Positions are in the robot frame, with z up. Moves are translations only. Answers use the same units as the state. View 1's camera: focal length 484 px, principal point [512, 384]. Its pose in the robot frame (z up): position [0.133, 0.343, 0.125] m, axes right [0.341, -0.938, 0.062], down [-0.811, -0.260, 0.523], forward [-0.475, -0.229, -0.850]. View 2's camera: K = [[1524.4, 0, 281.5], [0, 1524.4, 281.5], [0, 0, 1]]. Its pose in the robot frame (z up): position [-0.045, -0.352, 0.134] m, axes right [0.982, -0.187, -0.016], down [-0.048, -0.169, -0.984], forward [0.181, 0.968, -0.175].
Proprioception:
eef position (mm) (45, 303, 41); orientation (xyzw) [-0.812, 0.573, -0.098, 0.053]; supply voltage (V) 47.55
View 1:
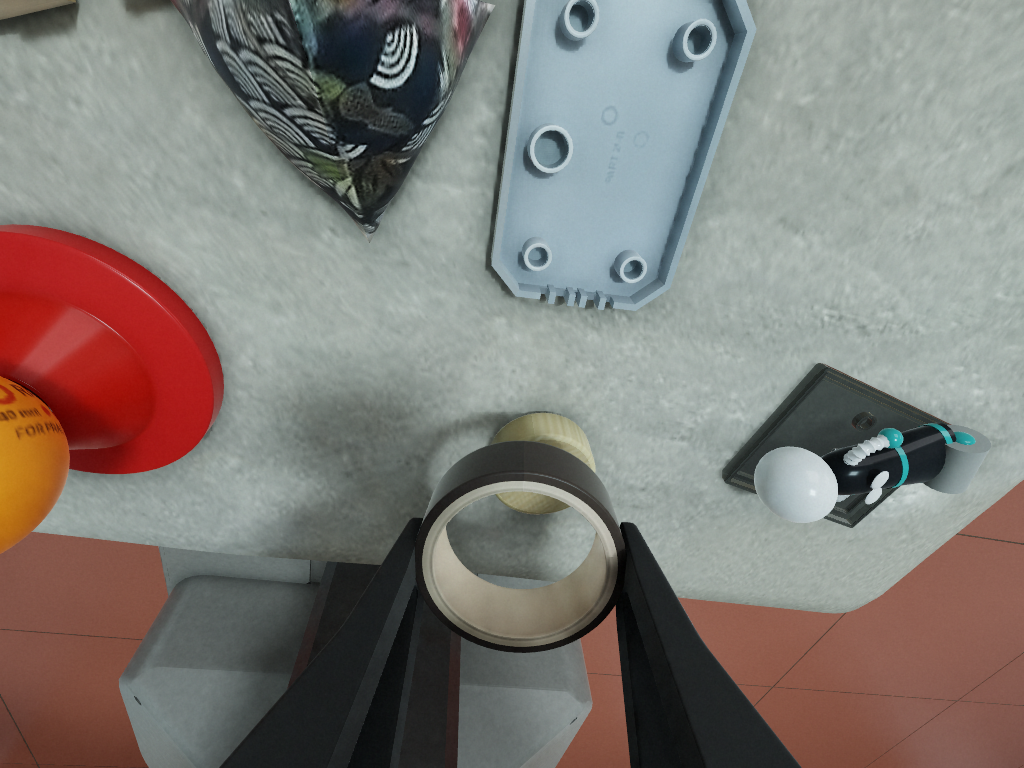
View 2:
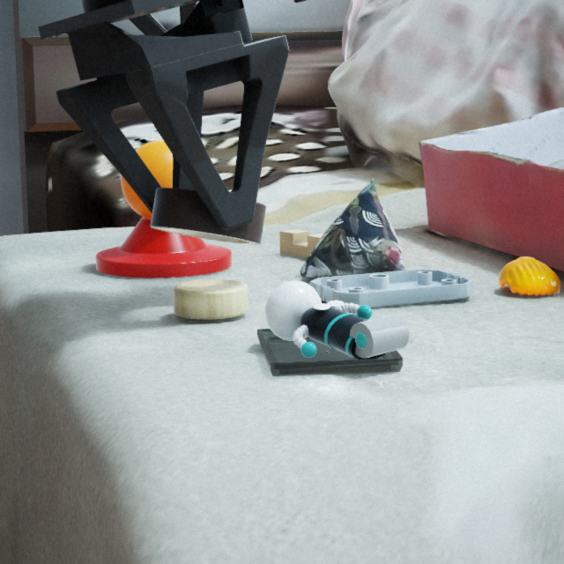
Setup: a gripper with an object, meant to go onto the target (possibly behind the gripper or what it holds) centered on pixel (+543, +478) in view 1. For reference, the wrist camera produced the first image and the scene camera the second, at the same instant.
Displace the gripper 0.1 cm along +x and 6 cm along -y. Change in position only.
(1, -60, 0)
